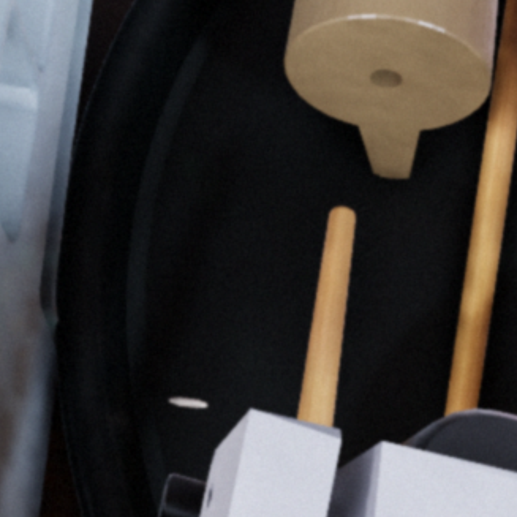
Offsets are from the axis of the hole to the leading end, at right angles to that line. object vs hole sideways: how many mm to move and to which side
5.3 mm, right
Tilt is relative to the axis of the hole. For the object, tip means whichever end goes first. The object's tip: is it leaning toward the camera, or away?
away
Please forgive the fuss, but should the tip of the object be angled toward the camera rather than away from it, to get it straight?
Yes
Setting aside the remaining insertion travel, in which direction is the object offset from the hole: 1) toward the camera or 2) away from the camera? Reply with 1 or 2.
2
